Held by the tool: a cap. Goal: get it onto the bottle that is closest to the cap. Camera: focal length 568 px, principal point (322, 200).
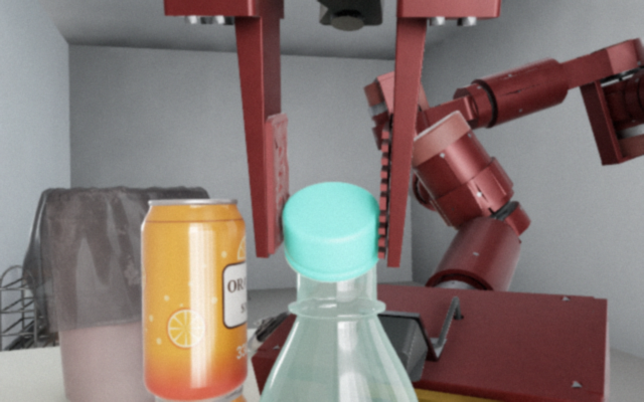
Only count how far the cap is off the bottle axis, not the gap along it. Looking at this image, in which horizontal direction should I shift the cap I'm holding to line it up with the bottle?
To the right.
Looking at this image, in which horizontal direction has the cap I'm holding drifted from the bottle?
To the left.
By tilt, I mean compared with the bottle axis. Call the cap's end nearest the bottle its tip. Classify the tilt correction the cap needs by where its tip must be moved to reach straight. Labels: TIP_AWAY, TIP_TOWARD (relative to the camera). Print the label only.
TIP_TOWARD
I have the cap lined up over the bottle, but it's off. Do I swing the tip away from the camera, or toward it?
Toward the camera.
